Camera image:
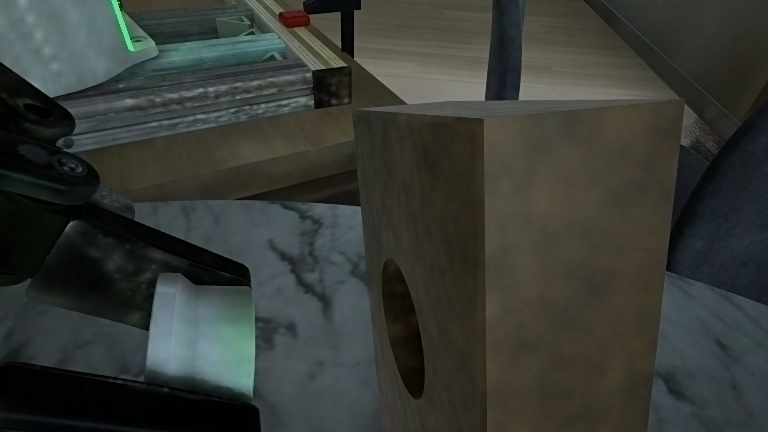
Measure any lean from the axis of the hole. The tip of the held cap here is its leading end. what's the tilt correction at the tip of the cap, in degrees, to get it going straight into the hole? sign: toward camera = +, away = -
+13.5°
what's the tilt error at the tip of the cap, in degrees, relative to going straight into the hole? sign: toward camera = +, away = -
-13.5°
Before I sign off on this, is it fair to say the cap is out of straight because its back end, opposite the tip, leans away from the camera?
No
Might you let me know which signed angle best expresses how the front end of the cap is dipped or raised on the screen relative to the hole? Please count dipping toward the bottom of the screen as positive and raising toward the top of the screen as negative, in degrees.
+8.6°
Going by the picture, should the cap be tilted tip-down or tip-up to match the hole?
tip-up
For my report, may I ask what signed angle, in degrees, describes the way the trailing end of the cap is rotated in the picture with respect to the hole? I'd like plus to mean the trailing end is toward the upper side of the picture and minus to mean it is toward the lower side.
+8.6°
